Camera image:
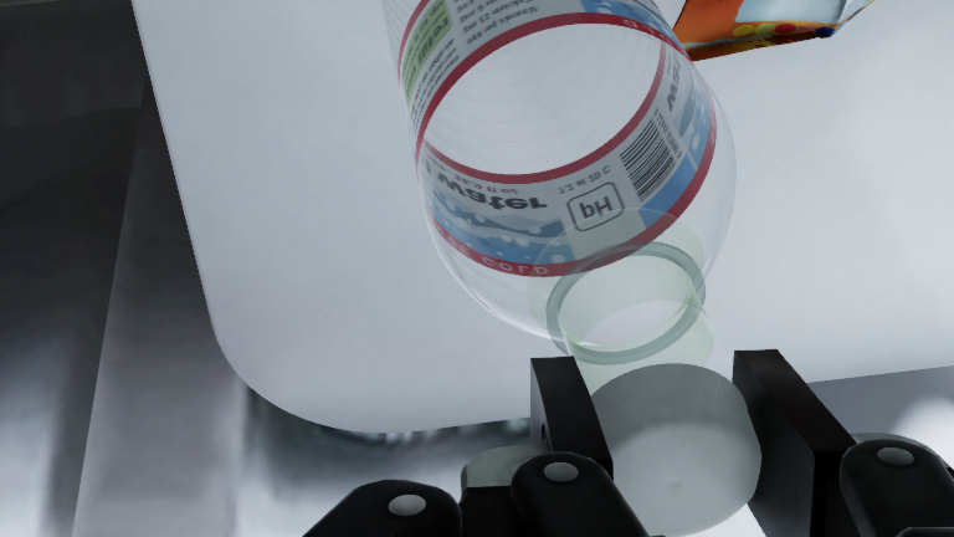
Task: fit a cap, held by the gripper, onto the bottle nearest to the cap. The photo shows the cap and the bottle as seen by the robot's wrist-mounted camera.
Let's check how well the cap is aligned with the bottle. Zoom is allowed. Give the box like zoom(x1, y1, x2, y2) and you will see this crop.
zoom(420, 177, 780, 537)
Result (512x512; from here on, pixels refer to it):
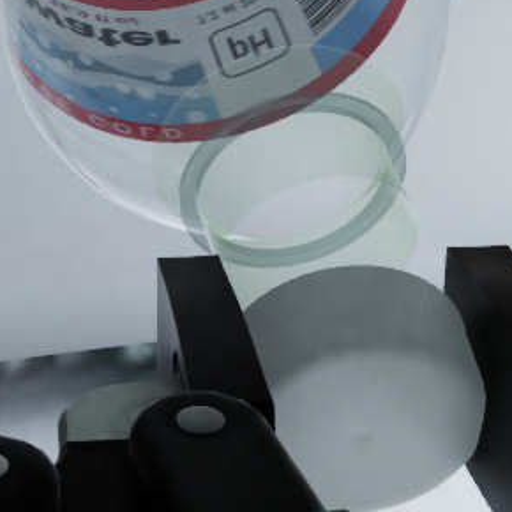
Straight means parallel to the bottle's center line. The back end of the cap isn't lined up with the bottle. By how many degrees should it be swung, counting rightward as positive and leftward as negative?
+4°
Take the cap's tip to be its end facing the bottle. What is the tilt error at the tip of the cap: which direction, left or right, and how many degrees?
Right, 4°
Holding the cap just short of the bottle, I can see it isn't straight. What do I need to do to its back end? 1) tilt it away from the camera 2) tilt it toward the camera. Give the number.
1
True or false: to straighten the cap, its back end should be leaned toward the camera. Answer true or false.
false
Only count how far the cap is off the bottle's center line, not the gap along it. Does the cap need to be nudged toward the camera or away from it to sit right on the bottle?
Toward it
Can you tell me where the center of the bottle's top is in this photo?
[294, 188]
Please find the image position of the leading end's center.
[341, 359]
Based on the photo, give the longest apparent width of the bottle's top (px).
234
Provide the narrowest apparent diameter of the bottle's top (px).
160
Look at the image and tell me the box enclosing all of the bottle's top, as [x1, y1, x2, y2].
[180, 100, 408, 268]
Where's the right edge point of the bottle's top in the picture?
[405, 147]
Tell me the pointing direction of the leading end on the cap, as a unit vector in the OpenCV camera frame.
[-0.05, -0.59, 0.81]
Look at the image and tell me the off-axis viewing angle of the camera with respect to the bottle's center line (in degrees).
46
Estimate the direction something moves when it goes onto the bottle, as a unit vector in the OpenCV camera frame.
[-0.15, -0.65, 0.74]
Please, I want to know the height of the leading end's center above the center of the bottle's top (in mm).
25.1
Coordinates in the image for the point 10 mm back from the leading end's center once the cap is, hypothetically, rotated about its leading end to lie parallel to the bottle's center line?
[368, 431]
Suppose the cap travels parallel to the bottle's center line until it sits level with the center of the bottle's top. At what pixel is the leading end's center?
[283, 203]
